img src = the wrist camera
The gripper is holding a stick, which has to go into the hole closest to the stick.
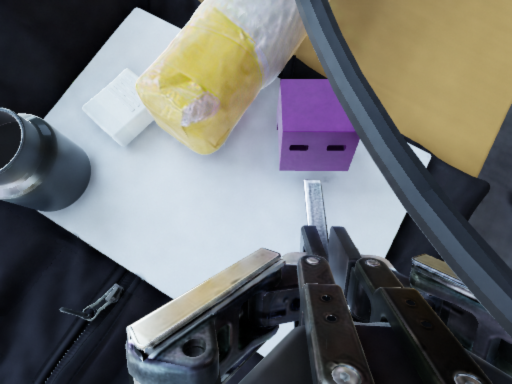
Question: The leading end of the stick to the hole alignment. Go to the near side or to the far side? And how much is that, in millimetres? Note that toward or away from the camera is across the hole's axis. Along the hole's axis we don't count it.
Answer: Near side, 4 mm
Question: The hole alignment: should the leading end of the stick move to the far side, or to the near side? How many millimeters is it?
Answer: Near side, 4 mm
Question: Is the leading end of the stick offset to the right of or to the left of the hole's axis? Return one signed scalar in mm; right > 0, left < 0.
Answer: +6
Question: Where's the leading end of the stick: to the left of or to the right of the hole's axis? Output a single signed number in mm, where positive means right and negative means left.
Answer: +6
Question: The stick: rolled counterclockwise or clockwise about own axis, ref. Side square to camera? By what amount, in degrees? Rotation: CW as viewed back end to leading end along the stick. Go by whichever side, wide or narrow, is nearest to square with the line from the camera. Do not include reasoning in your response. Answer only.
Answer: Clockwise, 10.9 degrees
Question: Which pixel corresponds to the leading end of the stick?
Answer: (312, 180)
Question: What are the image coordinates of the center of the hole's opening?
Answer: (298, 147)
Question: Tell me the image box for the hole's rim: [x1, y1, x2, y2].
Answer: [289, 145, 308, 150]
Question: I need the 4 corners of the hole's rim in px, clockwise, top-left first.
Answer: (289, 145), (308, 145), (307, 150), (289, 150)
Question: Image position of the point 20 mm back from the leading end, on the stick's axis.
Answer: (315, 208)
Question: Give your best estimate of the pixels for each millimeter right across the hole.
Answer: 1.6
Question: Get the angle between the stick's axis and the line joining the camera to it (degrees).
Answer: 53.8 degrees
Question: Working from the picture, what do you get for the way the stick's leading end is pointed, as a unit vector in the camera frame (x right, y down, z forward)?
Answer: [0.01, -0.82, 0.57]
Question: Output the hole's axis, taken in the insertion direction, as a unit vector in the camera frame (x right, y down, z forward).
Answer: [0.01, -0.84, 0.55]
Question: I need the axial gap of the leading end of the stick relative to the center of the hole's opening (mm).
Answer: 24 mm
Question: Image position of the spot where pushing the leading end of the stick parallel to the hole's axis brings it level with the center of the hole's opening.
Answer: (309, 150)
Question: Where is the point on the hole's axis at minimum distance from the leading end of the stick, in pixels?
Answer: (301, 178)
